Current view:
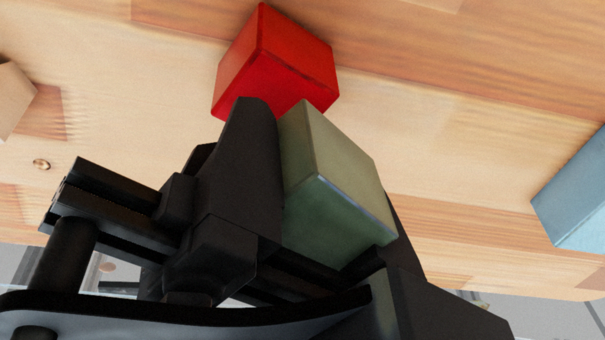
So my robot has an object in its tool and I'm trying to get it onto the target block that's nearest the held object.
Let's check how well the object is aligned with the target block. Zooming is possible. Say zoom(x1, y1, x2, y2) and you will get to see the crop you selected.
zoom(130, 0, 460, 330)
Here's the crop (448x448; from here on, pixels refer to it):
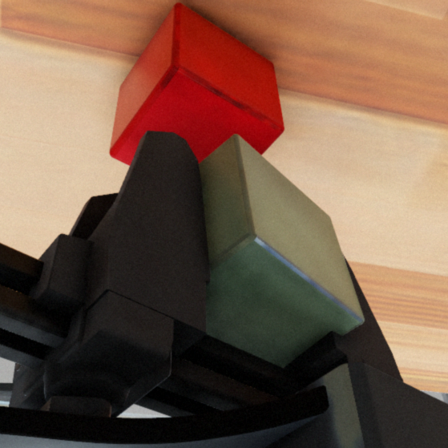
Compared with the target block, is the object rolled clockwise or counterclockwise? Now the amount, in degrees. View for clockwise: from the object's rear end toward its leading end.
12° clockwise
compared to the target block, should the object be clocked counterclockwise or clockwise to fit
counterclockwise
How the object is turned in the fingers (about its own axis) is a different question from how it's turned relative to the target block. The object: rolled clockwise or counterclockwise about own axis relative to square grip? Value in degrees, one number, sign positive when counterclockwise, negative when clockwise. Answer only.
-8
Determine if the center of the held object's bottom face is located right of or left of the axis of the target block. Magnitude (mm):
7.1 mm right
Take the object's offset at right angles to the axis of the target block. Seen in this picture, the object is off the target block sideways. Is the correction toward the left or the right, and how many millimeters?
Toward the left, 7.1 mm
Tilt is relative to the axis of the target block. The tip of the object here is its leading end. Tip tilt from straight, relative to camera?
5° away from the camera.
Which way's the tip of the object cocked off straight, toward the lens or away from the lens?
Away
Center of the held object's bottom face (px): (230, 219)
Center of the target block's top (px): (195, 144)
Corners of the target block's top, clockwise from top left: (173, 63), (287, 130), (213, 209), (106, 157)
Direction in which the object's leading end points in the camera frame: [-0.09, -0.65, 0.76]
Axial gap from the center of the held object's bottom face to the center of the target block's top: 24.4 mm
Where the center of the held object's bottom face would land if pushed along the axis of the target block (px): (226, 144)
